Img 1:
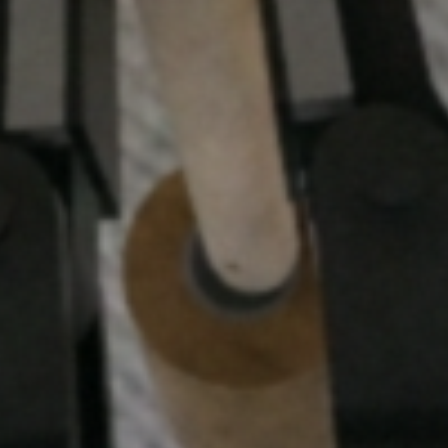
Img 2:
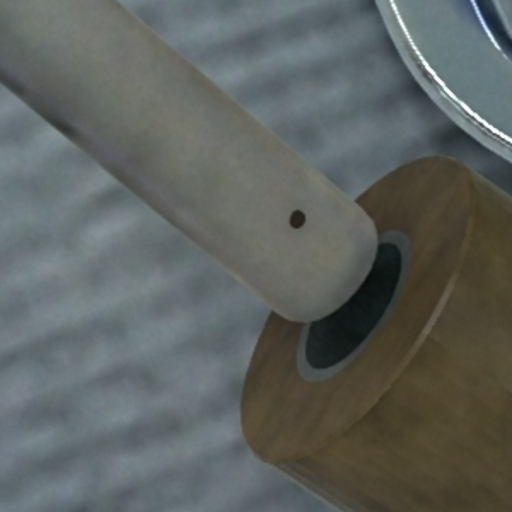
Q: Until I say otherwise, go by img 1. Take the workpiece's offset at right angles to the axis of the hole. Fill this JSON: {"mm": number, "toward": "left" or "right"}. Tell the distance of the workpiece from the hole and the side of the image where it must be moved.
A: {"mm": 2.5, "toward": "left"}

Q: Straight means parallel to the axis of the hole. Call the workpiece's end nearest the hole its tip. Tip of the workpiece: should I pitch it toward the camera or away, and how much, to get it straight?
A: Toward, 9°

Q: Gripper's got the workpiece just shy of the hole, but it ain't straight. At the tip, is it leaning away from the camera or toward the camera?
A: Away

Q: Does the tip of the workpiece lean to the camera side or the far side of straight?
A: It leans to the far side, by 9°.
